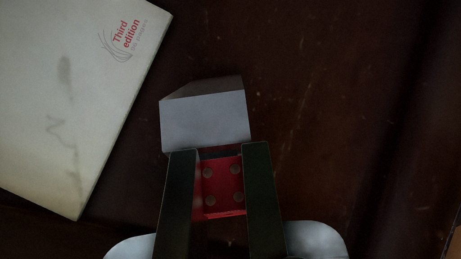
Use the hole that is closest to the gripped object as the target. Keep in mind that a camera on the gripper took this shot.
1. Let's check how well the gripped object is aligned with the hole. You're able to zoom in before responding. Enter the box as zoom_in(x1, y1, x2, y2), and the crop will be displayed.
zoom_in(130, 119, 270, 259)
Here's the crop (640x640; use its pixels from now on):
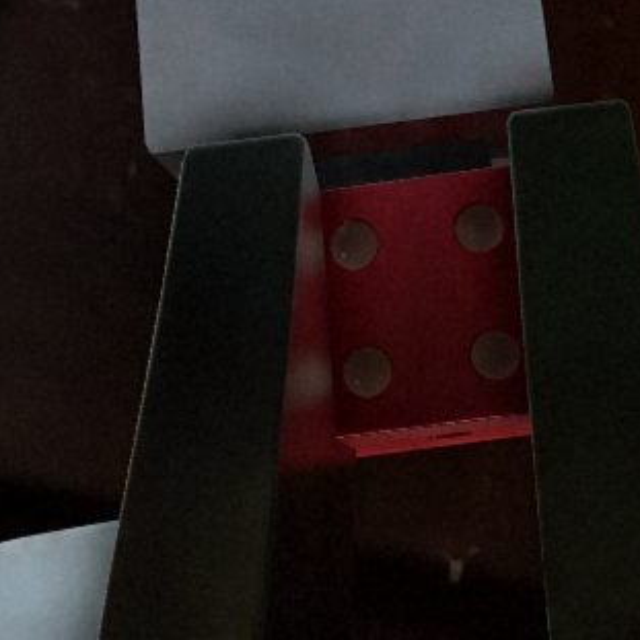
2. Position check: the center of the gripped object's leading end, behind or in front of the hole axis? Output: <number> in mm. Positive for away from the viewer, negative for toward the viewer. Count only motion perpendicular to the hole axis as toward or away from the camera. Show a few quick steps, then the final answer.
Leading end at (421, 201), hole at (378, 180)
Gap along the axis ≈ 3.9 mm
Pushed straight in, it lands at (415, 142)
Its miss has a component of 33.8 px toward the viewer
Scale that way ≈ 3.65 px/mm
Offset = 33.8 / 3.65 = 9.3 mm
So: -9.3
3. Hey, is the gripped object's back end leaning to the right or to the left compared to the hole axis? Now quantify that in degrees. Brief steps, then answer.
Leading end at (421, 201)
10 mm back along its center line: (440, 358)
If it were straight, that would be at (439, 358)
The difference has a component of 1.2 px to the right
At about 16.1 px/mm, that's 1.2 / 16.1 = 0.1 mm
Its back end leans asin(0.1 / 10) = 1° that way, so its leading end points to the left
So: 1 degree right
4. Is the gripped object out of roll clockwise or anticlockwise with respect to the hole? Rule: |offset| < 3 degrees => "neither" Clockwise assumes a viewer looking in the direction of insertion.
neither
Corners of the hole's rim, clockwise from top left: (243, 169), (485, 137), (498, 191), (284, 218)
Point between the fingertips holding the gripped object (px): (427, 243)
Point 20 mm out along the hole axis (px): (408, 474)
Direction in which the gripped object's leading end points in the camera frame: [-0.12, -0.95, 0.30]
